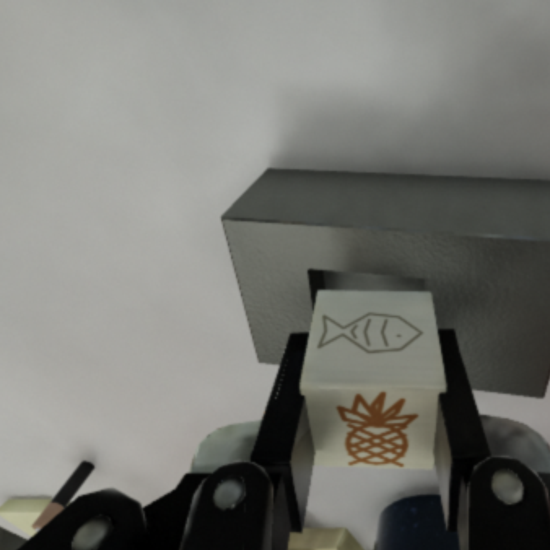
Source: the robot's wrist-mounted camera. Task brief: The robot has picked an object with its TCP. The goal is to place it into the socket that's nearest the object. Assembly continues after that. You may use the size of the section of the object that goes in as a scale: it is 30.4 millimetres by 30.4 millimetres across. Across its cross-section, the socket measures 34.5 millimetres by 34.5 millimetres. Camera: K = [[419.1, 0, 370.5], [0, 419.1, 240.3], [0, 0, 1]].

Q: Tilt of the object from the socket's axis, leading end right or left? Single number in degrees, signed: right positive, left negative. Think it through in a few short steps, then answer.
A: Leading end at (373, 331)
30 mm back along its center line: (372, 428)
If it were straight, that would be at (350, 427)
The difference has a component of 22.1 px right
At about 4.52 px/mm, that's 22.1 / 4.52 = 4.9 mm
Its tail end leans asin(4.9 / 30) = 9° that way, so its leading end points left
Answer: -9

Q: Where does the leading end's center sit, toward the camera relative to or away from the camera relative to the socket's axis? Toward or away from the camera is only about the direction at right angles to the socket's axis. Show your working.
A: Leading end at (373, 331), socket at (366, 318)
Gap along the axis ≈ 9.4 mm
Pushed straight in, it lands at (379, 309)
Its miss has a component of 11.9 px toward the camera
Scale that way ≈ 2.41 px/mm
Offset = 11.9 / 2.41 = 4.9 mm
Answer: toward

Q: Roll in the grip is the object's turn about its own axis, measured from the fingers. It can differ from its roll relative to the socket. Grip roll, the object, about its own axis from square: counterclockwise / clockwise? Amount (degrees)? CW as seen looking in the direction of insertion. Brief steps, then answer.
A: Across its leading end, its midline runs from (319, 330) to (427, 332)
Square in the fingers, that would run from (319, 331) to (427, 331)
So it's rolled about 1° clockwise
Answer: clockwise, 1°

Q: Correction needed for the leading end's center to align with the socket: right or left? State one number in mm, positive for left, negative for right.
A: 2.8

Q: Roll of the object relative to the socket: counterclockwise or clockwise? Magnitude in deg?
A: clockwise, 2°

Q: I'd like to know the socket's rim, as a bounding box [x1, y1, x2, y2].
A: [306, 268, 425, 363]

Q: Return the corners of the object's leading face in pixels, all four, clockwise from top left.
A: (316, 288), (432, 290), (423, 368), (322, 367)

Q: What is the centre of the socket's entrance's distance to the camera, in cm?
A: 13.1 cm

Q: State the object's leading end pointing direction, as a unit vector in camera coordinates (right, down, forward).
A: [0.01, -0.54, 0.84]

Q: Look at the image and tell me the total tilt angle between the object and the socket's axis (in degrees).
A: 10°
